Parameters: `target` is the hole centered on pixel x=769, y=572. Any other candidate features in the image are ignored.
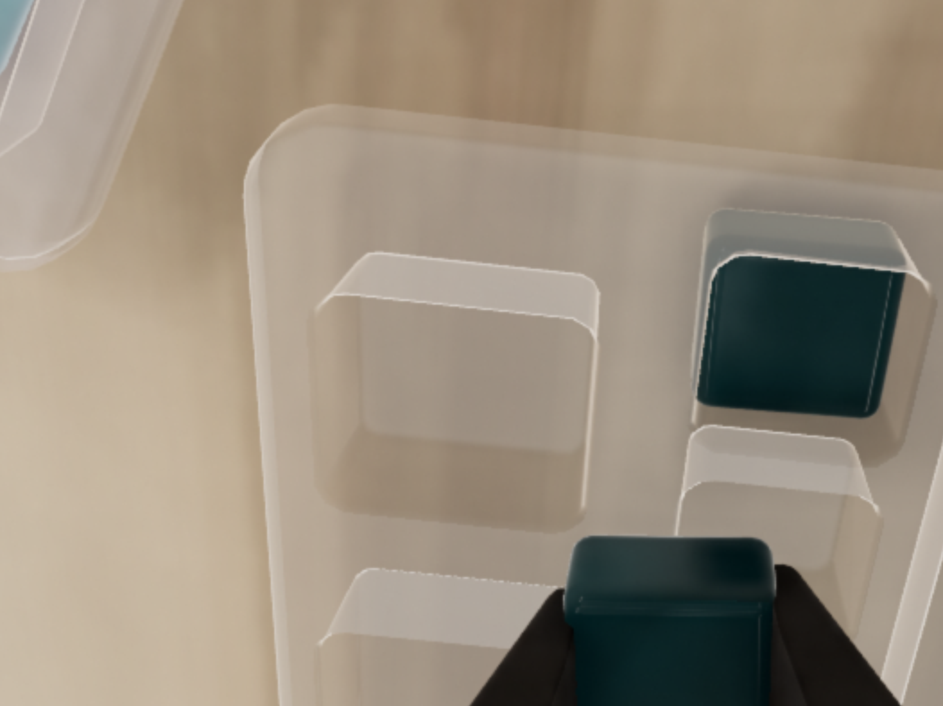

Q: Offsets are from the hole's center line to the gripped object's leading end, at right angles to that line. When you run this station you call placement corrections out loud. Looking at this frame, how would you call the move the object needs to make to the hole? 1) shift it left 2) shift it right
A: 2
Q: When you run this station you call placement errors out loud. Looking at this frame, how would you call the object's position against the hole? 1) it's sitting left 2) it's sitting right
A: 1
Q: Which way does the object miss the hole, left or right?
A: left
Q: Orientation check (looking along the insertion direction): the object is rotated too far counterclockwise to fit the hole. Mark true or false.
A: True
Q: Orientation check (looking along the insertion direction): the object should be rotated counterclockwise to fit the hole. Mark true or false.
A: False
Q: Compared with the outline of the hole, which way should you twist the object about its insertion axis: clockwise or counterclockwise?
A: Twist it clockwise.
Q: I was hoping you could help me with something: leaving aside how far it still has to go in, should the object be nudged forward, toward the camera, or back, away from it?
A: back
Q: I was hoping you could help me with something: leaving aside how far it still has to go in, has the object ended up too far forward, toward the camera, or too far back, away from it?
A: forward
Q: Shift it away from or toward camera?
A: Away
